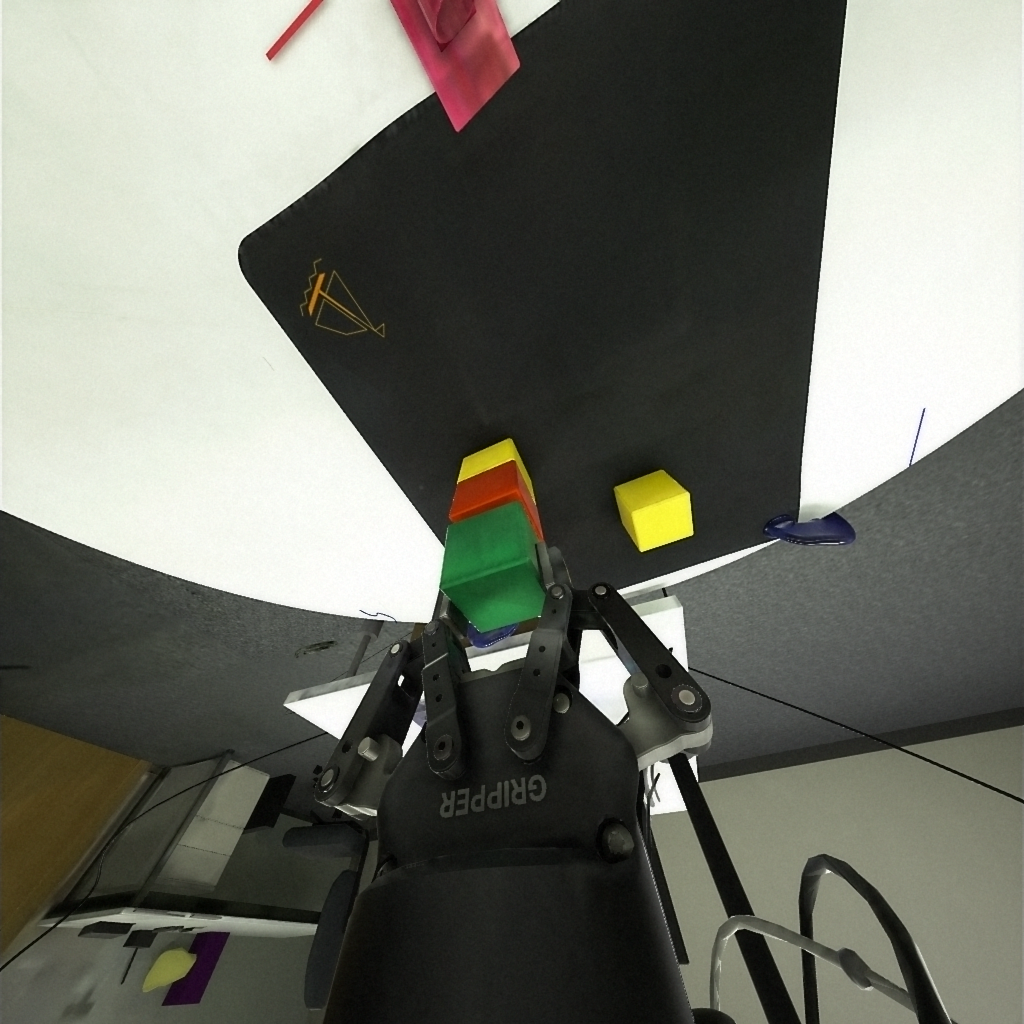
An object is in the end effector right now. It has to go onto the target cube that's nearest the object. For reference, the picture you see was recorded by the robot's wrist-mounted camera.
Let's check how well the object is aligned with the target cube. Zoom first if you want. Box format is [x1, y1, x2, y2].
[410, 430, 590, 610]
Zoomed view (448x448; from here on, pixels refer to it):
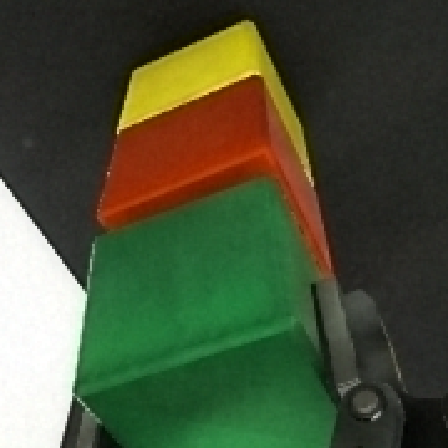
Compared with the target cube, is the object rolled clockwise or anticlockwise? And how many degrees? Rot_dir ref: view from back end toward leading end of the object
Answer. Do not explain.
Clockwise, 1°
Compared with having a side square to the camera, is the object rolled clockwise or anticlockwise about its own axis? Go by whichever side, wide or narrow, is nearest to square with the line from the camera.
Anticlockwise
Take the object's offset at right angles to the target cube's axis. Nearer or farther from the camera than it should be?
farther
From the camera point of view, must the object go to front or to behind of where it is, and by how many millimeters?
To front, 3 mm
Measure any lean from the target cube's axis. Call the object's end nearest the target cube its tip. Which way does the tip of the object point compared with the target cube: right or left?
Left
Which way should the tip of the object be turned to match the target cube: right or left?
Right
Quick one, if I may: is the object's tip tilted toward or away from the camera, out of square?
Toward
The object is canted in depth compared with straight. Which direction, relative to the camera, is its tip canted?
Toward the camera
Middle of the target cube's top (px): x=219, y=253
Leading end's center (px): x=218, y=268
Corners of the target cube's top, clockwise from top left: x=94, y=216, x=267, y=147, x=334, y=287, x=178, y=342
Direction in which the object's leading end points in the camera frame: [-0.07, -0.61, 0.79]
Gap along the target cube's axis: 3 mm
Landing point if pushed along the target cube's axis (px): x=218, y=261
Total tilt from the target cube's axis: 6°
